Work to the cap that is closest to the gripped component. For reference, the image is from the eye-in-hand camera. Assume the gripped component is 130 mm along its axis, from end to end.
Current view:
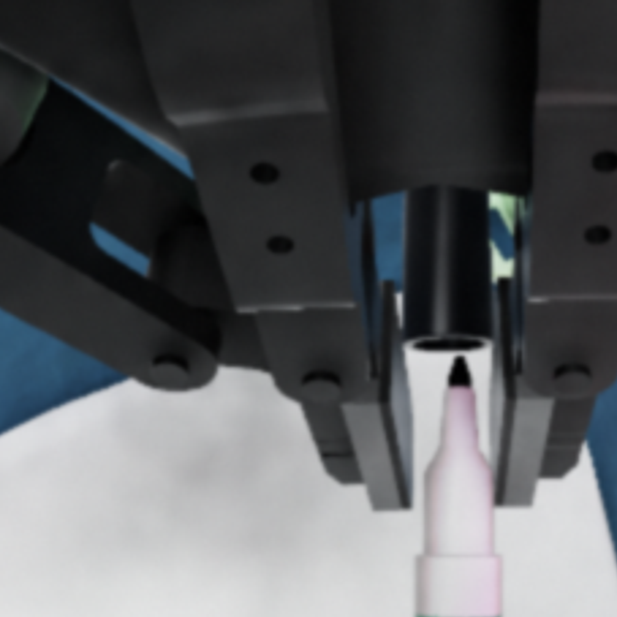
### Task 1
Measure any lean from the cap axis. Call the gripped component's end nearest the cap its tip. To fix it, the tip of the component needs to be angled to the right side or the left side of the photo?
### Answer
It needs to be angled to the left side.
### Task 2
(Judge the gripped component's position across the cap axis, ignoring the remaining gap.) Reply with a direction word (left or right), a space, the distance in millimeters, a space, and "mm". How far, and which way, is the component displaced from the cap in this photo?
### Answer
right 1.8 mm
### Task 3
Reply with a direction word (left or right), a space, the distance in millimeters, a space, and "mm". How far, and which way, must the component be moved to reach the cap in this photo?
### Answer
left 1.8 mm
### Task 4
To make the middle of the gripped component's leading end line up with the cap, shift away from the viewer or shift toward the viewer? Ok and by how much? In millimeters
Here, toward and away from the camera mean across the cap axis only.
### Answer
Unclear from this view: probably between 4.0 mm toward and 7.0 mm away. A closer look or another angle would help.
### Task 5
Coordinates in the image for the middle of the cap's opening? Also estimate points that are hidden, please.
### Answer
[448, 344]
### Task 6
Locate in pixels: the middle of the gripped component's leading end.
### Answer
[459, 355]
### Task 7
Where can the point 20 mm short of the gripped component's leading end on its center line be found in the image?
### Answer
[458, 471]
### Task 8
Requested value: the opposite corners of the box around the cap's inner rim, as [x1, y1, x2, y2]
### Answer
[412, 337, 485, 351]
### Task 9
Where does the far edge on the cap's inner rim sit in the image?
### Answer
[449, 351]
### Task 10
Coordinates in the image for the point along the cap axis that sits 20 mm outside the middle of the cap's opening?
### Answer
[451, 460]
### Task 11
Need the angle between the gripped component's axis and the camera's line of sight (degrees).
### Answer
77
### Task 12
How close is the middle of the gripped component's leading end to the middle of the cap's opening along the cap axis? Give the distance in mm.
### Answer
2.0 mm
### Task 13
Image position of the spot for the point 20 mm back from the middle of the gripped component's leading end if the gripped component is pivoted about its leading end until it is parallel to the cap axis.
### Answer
[462, 471]
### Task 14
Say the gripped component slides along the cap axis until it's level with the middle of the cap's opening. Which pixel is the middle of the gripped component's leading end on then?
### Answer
[459, 344]
